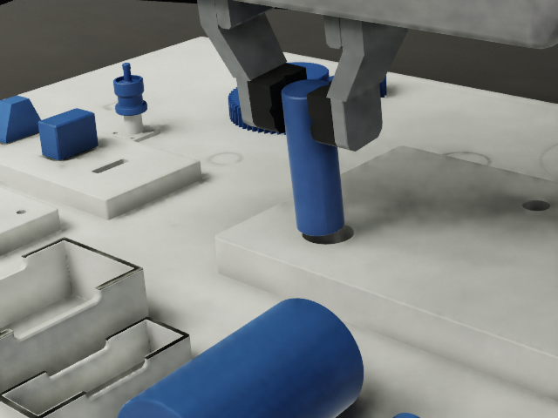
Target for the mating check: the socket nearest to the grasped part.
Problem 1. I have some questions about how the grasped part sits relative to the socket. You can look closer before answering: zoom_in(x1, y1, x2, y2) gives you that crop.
zoom_in(230, 90, 470, 330)
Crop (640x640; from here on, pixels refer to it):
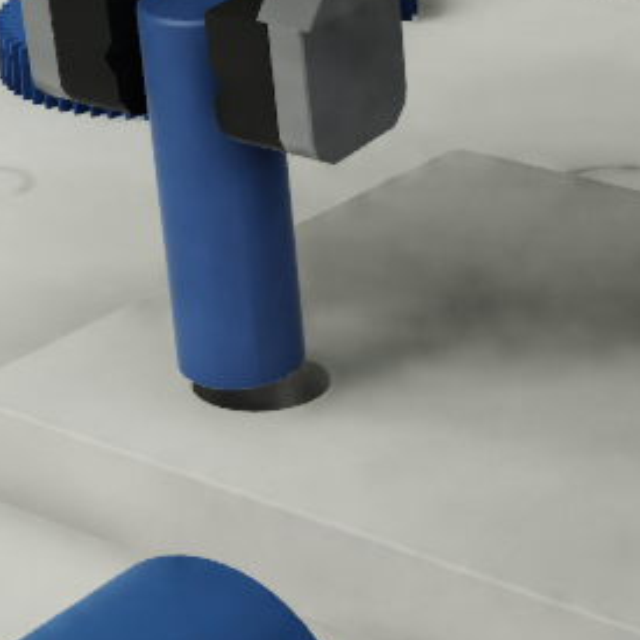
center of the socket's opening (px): (261, 380)
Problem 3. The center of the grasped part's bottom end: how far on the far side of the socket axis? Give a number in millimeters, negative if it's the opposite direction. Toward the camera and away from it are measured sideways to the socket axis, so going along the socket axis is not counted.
-1.5
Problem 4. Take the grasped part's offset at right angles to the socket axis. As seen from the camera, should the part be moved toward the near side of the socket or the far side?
far
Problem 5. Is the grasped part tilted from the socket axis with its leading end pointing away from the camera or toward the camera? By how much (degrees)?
3.9° away
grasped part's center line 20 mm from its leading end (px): (226, 217)
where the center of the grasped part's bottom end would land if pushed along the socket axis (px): (243, 386)
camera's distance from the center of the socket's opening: 38.0 cm
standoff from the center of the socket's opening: 3.6 mm
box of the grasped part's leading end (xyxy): [177, 330, 305, 392]
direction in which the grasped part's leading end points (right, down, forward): [0.11, 0.88, 0.46]
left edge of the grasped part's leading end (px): (177, 366)
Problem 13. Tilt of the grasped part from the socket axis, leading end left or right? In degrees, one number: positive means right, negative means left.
+3.0
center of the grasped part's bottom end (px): (241, 360)
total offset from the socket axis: 2.8 mm
